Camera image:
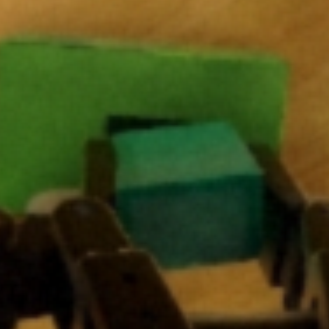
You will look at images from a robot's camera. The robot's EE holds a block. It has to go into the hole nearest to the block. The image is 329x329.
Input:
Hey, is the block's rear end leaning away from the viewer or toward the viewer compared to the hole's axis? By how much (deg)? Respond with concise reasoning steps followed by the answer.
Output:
Leading end at (173, 167)
30 mm back along its center line: (188, 221)
If it were straight, that would be at (174, 202)
The difference has a component of 19.8 px away from the viewer
At about 4.1 px/mm, that's 19.8 / 4.1 = 4.8 mm
Its rear end leans asin(4.8 / 30) = 9° that way, so its leading end points toward the viewer
So: away, 9°
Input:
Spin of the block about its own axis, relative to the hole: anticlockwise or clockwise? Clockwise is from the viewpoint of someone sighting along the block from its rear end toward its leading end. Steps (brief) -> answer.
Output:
Across its leading end, its midline runs from (113, 173) to (232, 161)
Matched to the hole, that would run from (113, 165) to (231, 169)
So it's rolled about 9° anticlockwise
So: anticlockwise
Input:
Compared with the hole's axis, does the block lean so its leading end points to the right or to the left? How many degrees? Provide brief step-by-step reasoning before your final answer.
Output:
Leading end at (173, 167)
30 mm back along its center line: (188, 221)
If it were straight, that would be at (174, 202)
The difference has a component of 14.0 px to the right
At about 4.36 px/mm, that's 14.0 / 4.36 = 3.2 mm
Its rear end leans asin(3.2 / 30) = 6° that way, so its leading end points to the left
So: left, 6°
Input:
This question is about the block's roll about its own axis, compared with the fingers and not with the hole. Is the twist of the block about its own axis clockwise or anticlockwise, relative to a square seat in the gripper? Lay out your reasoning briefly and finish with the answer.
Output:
Across its leading end, its midline runs from (113, 173) to (232, 161)
Square in the fingers, that would run from (113, 165) to (231, 169)
So it's rolled about 9° anticlockwise
So: anticlockwise
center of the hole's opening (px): (161, 164)
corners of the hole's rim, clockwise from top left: (102, 113), (227, 123), (217, 213), (96, 203)
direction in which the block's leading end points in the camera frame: [0.02, -0.28, 0.96]
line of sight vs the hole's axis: 15°
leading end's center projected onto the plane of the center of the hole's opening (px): (172, 161)
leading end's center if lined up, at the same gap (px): (161, 171)
